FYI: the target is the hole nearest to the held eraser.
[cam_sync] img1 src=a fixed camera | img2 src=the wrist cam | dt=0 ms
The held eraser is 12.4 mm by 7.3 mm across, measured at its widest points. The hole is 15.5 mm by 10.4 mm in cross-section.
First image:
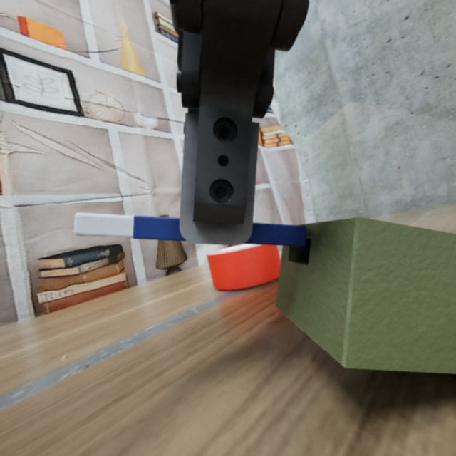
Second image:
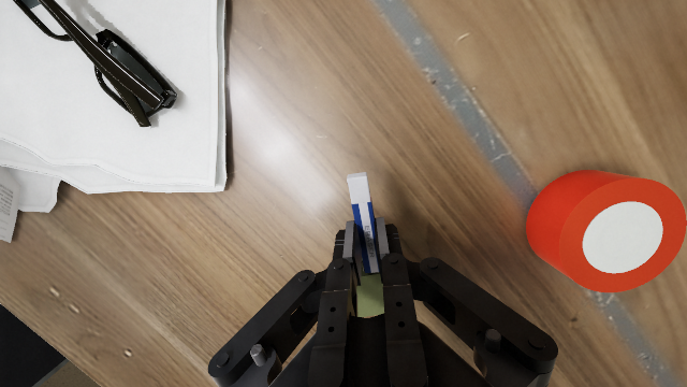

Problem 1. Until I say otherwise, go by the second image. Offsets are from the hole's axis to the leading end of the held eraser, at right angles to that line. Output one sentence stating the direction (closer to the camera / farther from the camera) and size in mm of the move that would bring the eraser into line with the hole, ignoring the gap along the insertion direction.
Move it 5.3 mm farther from the camera.
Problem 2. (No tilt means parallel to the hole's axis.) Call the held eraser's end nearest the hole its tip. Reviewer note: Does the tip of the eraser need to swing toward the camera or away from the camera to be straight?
The tip needs to swing 5° away from the camera.
